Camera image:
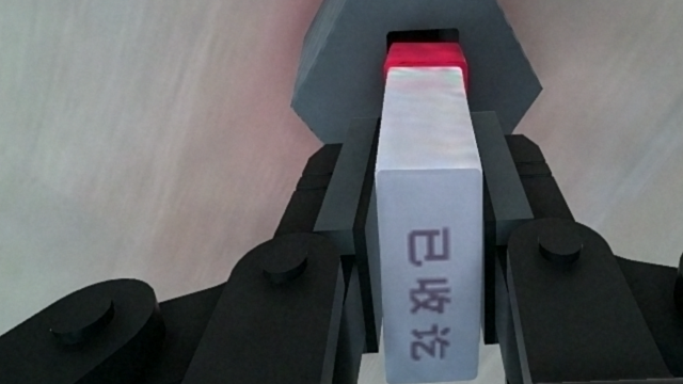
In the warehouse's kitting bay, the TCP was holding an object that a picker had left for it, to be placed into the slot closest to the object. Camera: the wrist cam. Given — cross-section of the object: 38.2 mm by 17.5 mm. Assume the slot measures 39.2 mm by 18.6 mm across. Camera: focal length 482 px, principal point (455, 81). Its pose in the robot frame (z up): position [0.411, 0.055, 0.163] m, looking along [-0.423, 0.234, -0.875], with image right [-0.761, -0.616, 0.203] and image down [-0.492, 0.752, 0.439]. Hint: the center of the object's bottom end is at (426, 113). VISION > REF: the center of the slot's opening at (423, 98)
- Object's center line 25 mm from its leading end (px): (426, 154)
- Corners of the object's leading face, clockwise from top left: (390, 42), (460, 42), (458, 179), (393, 180)
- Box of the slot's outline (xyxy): [386, 27, 459, 161]
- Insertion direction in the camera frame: [-0.20, -0.44, 0.88]
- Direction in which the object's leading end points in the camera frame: [-0.07, -0.27, 0.96]
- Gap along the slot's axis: 5.0 mm
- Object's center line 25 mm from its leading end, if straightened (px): (443, 171)

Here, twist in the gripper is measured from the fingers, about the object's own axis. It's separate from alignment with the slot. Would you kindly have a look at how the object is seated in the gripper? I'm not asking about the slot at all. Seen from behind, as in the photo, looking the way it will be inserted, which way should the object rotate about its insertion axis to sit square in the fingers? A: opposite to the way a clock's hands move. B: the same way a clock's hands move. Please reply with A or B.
A

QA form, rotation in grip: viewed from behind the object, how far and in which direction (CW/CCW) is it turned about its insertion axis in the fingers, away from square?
2° CW

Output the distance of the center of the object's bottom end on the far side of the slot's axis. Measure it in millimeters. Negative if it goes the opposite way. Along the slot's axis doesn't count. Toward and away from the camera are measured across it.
1.9

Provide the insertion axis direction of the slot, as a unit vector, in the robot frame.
[0.00, 0.00, -1.00]

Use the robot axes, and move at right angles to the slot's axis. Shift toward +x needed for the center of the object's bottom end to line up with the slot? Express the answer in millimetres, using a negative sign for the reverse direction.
1.1

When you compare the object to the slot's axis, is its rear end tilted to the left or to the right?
Left

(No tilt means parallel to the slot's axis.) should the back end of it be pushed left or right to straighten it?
right

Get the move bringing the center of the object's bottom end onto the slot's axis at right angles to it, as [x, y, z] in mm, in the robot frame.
[1.1, -1.6, 0.0]

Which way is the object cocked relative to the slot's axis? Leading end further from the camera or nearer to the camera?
Further
